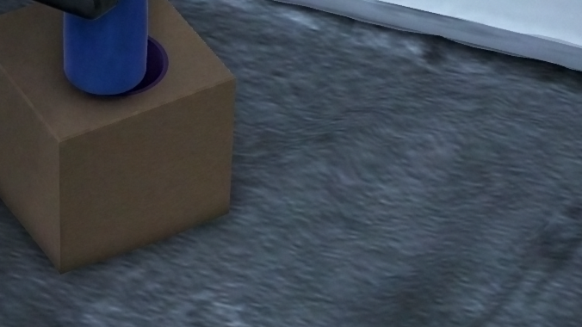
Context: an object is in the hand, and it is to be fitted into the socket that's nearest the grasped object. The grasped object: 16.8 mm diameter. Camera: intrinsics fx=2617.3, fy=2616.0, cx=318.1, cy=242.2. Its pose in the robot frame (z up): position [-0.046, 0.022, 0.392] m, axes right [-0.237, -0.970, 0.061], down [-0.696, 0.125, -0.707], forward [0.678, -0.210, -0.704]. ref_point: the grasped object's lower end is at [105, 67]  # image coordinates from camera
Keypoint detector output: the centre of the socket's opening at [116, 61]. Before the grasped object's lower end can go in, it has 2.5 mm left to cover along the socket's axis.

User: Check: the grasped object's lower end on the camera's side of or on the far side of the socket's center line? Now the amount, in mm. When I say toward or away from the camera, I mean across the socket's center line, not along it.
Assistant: camera's side, 5 mm
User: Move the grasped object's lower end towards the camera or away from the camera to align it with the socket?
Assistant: away
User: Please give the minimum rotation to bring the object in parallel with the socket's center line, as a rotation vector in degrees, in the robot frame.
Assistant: [0, 1, 0]
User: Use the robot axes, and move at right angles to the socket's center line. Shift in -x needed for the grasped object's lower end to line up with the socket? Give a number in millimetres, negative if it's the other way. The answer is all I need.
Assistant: -4
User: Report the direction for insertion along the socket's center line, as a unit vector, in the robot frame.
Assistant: [0.00, 0.00, -1.00]
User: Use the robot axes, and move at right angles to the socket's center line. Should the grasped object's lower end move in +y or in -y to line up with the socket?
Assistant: -y
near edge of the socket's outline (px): [116, 93]
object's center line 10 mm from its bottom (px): [105, 30]
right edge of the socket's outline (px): [163, 62]
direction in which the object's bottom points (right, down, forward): [-0.07, 0.70, 0.71]
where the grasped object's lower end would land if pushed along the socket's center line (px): [105, 76]
